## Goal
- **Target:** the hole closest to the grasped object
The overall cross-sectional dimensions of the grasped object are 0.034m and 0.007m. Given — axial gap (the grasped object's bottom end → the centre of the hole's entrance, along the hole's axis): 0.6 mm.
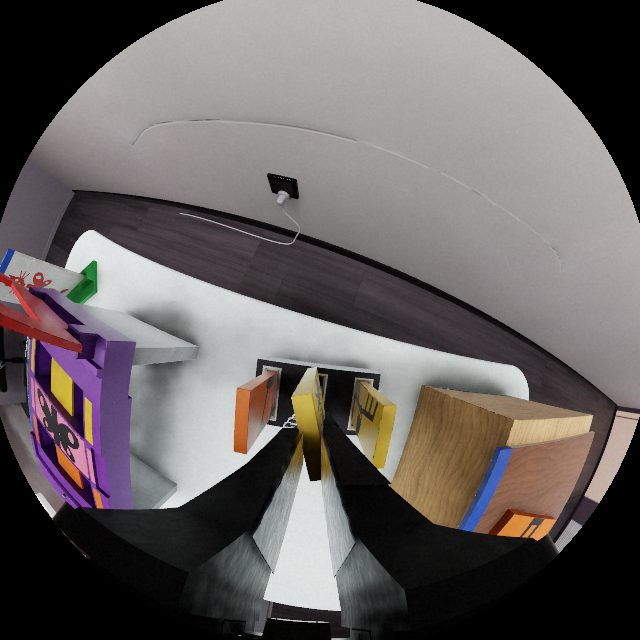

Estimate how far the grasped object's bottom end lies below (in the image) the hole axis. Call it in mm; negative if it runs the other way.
-8.0
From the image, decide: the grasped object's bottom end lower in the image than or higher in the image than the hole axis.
Higher
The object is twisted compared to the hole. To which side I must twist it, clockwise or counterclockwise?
Clockwise
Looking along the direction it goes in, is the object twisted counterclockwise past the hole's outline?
Yes.
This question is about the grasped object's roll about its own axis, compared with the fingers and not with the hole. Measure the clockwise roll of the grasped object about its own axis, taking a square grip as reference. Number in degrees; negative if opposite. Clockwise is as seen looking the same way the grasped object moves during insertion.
-13.0
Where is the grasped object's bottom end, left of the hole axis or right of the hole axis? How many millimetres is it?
0.9 mm right
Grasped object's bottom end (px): (316, 390)
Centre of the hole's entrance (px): (314, 400)
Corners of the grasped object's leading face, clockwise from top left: (307, 368), (316, 366), (324, 411), (315, 412)
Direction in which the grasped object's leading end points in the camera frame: [0.00, 0.11, 0.99]
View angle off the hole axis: 14.6°
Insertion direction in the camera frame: [0.00, 0.10, 1.00]
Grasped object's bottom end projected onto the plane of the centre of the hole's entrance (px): (316, 390)
